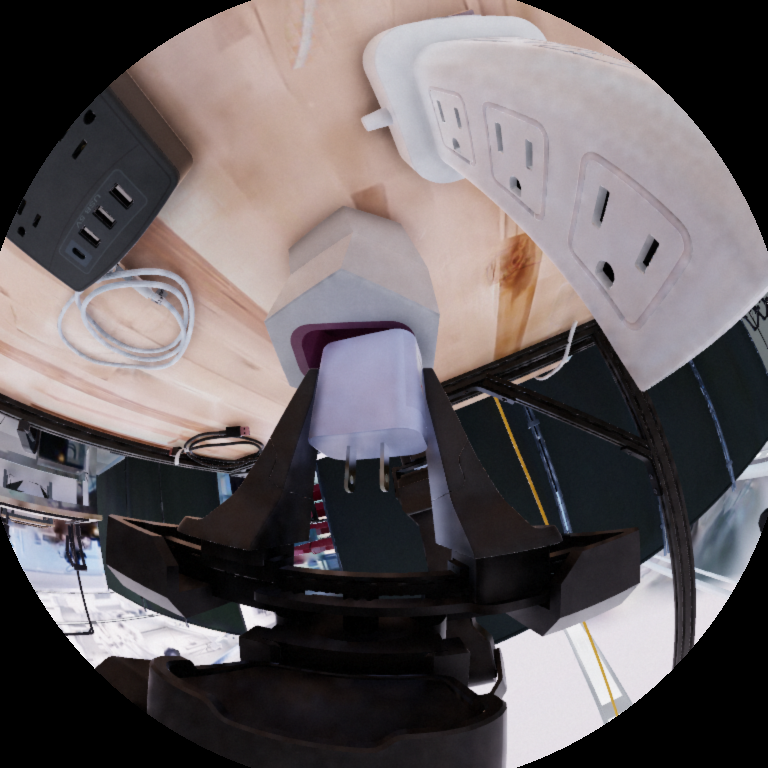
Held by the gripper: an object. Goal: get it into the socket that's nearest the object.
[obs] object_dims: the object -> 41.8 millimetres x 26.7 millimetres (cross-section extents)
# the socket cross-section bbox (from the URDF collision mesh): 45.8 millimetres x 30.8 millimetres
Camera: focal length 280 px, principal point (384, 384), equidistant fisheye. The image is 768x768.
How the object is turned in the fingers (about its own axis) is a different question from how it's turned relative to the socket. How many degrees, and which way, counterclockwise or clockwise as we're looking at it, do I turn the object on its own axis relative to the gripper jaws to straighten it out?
16 degrees clockwise
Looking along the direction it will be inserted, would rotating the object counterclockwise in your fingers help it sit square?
No
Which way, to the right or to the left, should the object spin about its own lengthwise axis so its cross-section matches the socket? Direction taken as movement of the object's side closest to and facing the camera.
Right
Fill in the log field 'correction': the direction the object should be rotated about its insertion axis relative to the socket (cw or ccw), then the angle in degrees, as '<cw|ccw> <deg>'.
cw 15
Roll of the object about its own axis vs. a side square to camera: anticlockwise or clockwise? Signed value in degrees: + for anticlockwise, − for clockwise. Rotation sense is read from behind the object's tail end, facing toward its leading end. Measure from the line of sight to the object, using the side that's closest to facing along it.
21
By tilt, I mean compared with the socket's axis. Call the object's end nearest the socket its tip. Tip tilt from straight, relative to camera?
7° toward the camera.
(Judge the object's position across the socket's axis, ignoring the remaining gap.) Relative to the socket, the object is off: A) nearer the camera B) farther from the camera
A
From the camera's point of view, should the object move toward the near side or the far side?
Toward the far side.
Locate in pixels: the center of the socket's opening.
(353, 355)
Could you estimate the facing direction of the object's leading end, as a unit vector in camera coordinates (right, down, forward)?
[0.01, -0.83, 0.56]
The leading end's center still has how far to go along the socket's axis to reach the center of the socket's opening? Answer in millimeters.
2 mm
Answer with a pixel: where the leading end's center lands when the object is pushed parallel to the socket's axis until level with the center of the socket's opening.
(372, 351)
